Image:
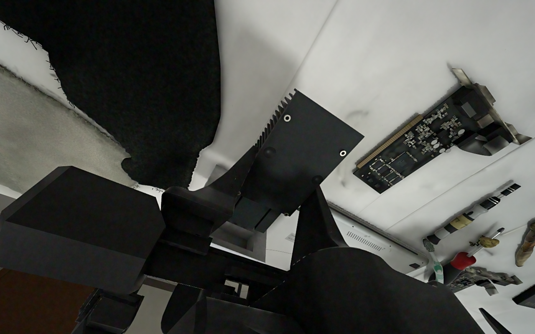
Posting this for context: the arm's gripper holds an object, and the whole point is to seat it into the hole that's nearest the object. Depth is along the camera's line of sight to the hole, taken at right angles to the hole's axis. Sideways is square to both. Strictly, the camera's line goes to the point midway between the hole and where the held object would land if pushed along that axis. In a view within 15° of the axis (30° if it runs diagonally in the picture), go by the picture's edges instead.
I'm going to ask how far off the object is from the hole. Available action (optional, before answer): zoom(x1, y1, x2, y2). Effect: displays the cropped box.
zoom(130, 74, 390, 334)
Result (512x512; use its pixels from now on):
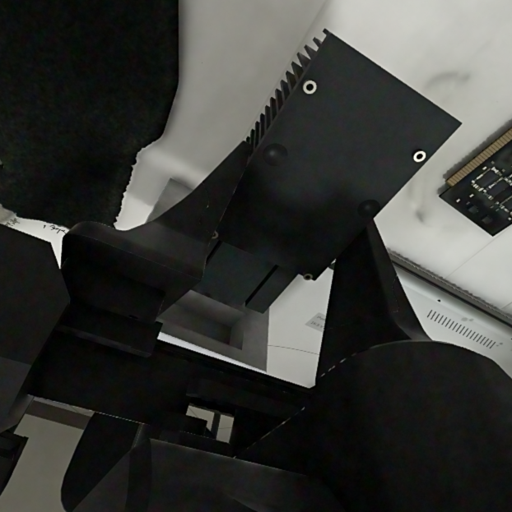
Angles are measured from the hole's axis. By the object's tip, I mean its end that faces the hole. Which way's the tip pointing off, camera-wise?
Toward the camera.
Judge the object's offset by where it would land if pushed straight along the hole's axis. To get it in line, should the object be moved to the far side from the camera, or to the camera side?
To the camera side, 15.9 mm.
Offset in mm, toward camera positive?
-15.9 mm
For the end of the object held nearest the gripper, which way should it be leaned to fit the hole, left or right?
right
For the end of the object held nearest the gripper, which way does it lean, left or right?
left
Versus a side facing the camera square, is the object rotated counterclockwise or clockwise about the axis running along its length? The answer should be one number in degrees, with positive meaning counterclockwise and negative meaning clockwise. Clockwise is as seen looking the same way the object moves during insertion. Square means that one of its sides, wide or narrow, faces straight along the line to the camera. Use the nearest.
+21.2
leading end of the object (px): (220, 282)
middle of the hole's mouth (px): (197, 311)
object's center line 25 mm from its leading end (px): (241, 254)
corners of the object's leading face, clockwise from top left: (177, 251), (263, 286), (263, 313), (169, 278)
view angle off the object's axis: 45.7°
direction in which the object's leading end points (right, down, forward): [-0.51, 0.74, 0.44]
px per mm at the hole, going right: 1.9
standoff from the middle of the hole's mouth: 10.9 mm
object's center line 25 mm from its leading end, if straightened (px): (242, 257)
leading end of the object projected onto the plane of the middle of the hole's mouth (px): (211, 292)
